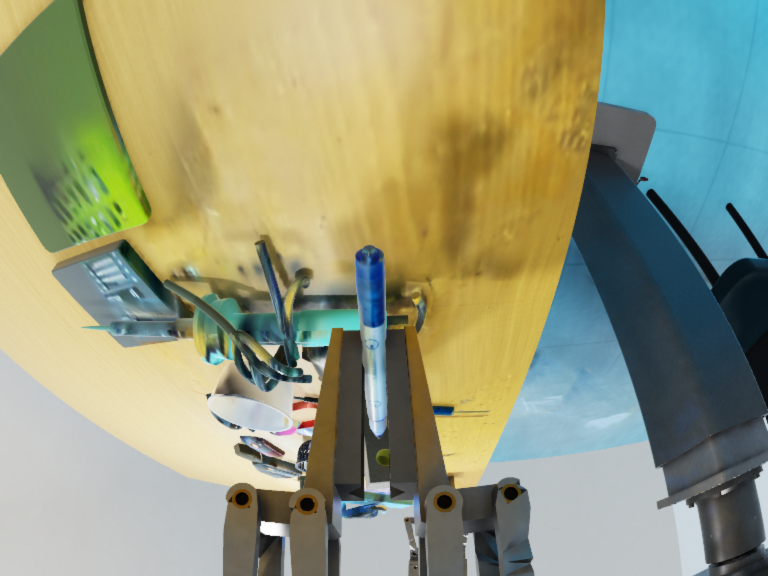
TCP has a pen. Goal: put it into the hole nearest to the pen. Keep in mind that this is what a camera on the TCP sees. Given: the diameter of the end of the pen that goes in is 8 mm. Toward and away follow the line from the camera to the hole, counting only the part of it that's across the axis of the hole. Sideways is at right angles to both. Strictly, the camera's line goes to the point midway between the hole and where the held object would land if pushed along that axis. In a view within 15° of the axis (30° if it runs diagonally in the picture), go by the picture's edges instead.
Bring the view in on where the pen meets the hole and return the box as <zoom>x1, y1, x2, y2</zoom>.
<zoom>310, 390, 410, 490</zoom>
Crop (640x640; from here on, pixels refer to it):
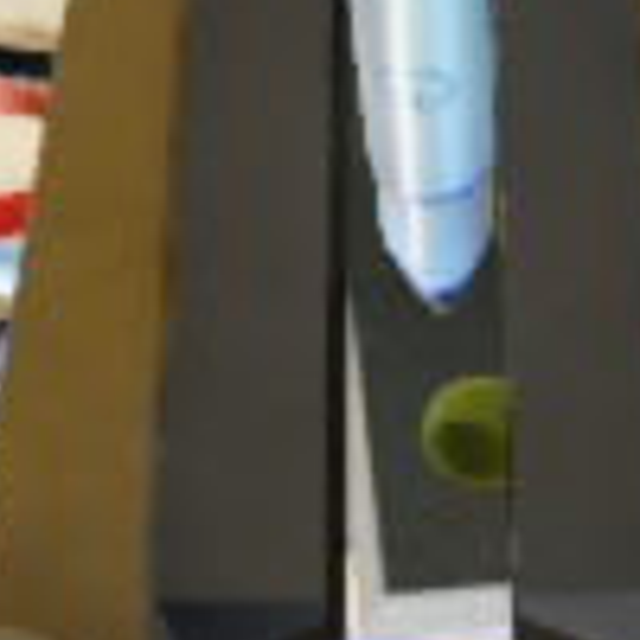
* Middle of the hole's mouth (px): (481, 433)
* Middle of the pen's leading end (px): (441, 309)
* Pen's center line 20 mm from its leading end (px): (435, 201)
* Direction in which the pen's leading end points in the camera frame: [0.01, 0.77, 0.64]
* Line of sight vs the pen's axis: 27 degrees
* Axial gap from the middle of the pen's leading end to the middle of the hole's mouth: 19.6 mm
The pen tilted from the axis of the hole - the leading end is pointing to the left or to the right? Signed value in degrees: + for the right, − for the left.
+11
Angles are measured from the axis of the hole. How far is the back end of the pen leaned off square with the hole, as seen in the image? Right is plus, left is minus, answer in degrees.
-11°
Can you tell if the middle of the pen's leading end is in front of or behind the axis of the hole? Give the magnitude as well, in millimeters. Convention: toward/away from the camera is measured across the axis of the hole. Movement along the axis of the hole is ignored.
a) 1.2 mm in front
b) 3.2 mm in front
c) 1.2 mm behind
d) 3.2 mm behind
d
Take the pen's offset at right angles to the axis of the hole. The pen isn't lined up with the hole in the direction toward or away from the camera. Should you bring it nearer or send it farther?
Nearer
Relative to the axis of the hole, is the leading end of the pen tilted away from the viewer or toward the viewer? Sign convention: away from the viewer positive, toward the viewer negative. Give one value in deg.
-4
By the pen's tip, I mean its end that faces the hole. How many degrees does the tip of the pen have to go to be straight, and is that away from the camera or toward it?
4°, away from the camera
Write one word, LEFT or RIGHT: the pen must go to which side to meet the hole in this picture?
RIGHT
